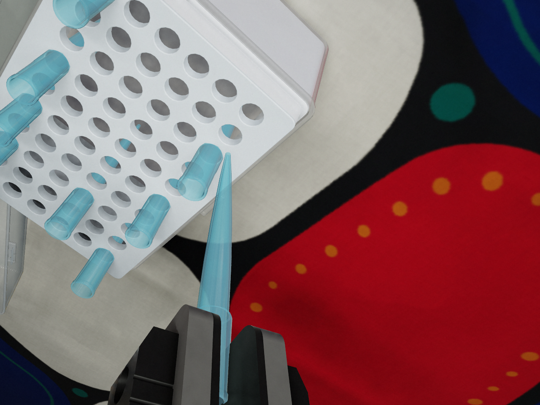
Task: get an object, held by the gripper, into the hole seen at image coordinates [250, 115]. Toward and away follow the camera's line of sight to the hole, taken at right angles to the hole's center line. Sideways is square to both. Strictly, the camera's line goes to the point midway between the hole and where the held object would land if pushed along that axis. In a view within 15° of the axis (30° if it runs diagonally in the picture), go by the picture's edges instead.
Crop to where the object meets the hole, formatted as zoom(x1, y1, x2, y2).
zoom(130, 90, 300, 260)
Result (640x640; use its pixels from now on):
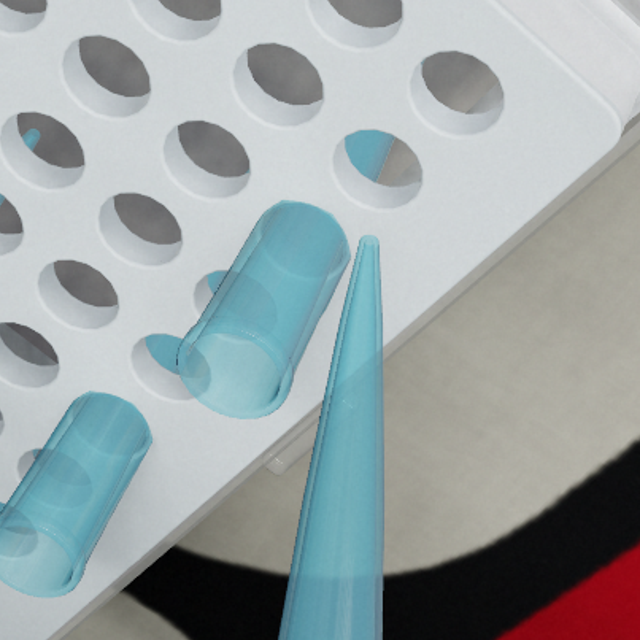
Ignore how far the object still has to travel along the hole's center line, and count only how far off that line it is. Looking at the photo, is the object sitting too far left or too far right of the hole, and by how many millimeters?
Too far left, 1.1 mm
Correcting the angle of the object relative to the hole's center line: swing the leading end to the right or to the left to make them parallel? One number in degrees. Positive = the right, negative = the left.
14
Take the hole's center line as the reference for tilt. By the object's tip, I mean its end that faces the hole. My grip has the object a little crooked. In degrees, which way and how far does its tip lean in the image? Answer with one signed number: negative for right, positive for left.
14°
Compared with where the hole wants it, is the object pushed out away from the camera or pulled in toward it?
Pushed out
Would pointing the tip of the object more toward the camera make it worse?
Yes
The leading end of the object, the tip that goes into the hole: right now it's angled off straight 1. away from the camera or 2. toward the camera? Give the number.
2
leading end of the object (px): (369,241)
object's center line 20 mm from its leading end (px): (349,438)
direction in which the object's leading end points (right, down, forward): [0.01, -0.74, 0.67]
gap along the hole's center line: 15.1 mm
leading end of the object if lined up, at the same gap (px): (407,195)
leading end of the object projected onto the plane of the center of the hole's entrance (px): (418,140)
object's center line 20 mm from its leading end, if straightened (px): (290,402)
